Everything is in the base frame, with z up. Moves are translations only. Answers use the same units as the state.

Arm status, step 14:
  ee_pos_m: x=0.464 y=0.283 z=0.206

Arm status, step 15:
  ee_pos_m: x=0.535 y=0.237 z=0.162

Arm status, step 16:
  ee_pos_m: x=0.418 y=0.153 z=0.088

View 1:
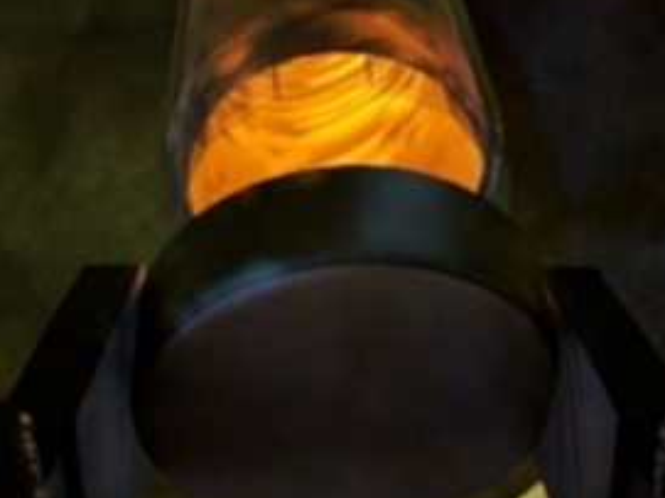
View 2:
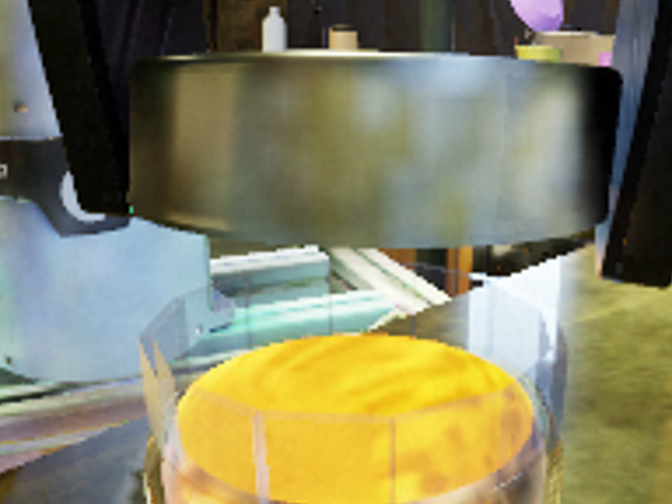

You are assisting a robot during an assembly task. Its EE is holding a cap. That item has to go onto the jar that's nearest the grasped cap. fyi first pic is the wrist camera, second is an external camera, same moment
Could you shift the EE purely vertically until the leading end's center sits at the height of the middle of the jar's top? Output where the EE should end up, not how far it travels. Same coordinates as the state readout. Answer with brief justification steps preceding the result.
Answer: Now at x=0.418 y=0.153 z=0.088
Move by x=0.000 y=0.000 z=-0.011
x: 0.418 + 0.000 = 0.418
y: 0.153 + 0.000 = 0.153
z: 0.088 - 0.011 = 0.077
Final answer: x=0.418 y=0.153 z=0.077
